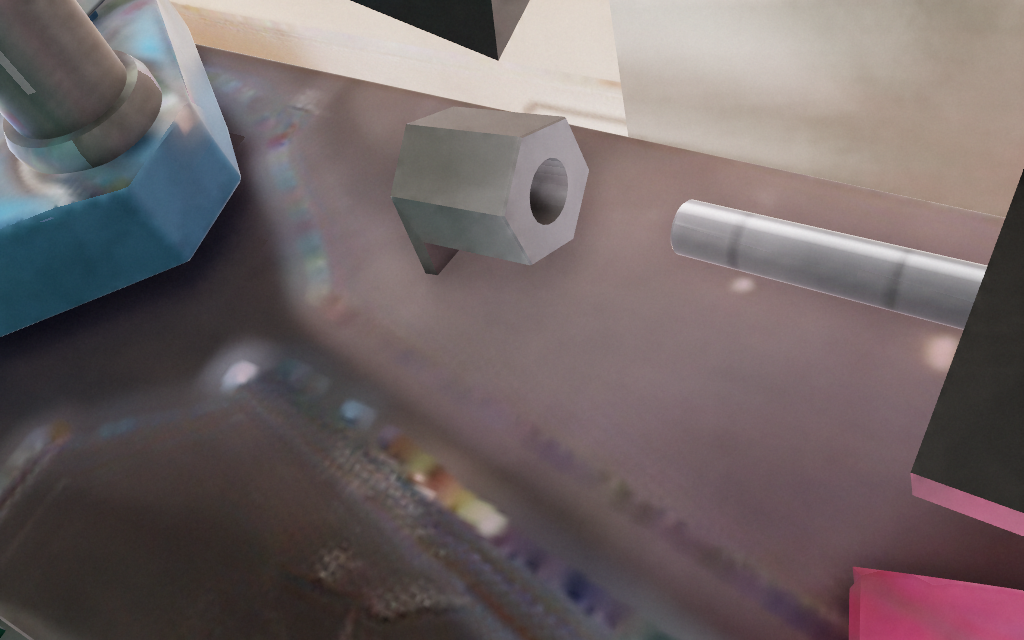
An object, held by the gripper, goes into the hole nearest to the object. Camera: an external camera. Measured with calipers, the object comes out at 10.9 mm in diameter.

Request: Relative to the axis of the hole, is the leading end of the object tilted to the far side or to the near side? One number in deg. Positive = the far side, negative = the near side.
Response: -2
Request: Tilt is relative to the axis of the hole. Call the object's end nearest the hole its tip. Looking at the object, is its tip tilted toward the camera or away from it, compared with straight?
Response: toward
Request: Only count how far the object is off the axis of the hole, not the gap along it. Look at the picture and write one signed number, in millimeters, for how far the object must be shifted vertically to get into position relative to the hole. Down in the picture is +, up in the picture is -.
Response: -2.7 mm
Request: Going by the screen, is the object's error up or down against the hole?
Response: The error is down on the screen.
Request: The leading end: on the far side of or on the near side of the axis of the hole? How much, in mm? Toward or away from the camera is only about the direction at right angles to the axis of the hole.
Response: Far side, 3.5 mm
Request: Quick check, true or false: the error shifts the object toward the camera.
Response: False
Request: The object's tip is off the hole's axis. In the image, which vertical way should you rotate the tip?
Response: Down
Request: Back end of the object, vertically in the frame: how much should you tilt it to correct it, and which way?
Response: 4°, up
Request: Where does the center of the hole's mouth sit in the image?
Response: [549, 191]
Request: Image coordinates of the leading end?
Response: [681, 226]
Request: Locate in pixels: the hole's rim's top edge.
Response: [554, 157]
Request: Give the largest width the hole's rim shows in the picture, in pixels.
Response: 67 px
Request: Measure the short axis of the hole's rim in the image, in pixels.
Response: 37 px
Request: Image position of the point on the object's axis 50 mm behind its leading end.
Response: [957, 293]
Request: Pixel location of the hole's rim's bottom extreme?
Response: [543, 225]
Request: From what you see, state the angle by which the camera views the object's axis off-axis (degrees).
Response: 68°
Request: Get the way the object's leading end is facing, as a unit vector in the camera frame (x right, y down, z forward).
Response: [-0.80, -0.28, 0.52]
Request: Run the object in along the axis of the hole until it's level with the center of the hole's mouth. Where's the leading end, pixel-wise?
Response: [556, 205]
